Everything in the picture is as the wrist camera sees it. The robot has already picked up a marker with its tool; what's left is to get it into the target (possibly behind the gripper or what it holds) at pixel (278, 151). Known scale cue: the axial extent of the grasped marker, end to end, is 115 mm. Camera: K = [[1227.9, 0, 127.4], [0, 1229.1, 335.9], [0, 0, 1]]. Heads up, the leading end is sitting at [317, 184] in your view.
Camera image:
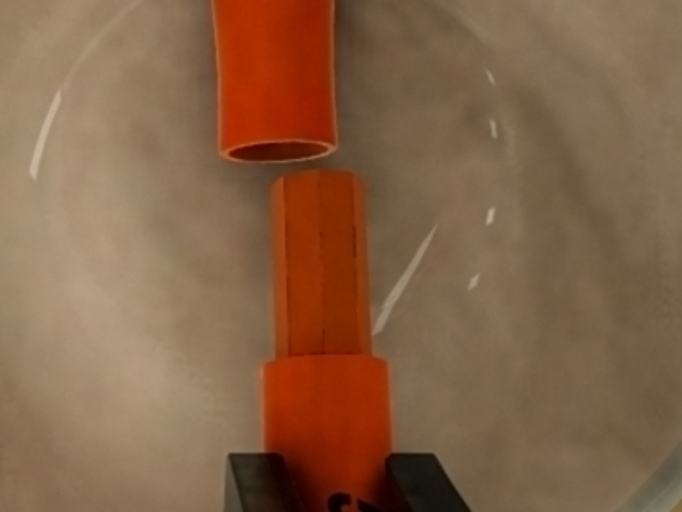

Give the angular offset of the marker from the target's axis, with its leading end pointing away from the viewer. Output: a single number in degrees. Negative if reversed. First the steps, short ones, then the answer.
If it were straight, the marker would be seen about 81° from end-on
It's seen about 71° from end-on
Its rear end leans 81 - 71 = 10° toward the viewer, so its leading end points away from the viewer
So: 10

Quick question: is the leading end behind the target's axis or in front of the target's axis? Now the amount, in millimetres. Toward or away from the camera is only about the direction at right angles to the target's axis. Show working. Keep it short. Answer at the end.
Leading end at [317, 184], target at [278, 151]
Gap along the axis ≈ 5.7 mm
Pushed straight in, it lands at [316, 145]
Its miss has a component of 4.1 px toward the viewer
Scale that way ≈ 1.3 px/mm
Offset = 4.1 / 1.3 = 3.2 mm
So: In front, 3.2 mm
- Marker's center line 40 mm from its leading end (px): [327, 457]
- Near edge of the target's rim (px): [277, 141]
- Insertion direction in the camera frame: [-0.03, -1.00, 0.05]
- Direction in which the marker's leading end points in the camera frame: [0.00, -0.98, 0.22]
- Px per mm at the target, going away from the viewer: 1.3
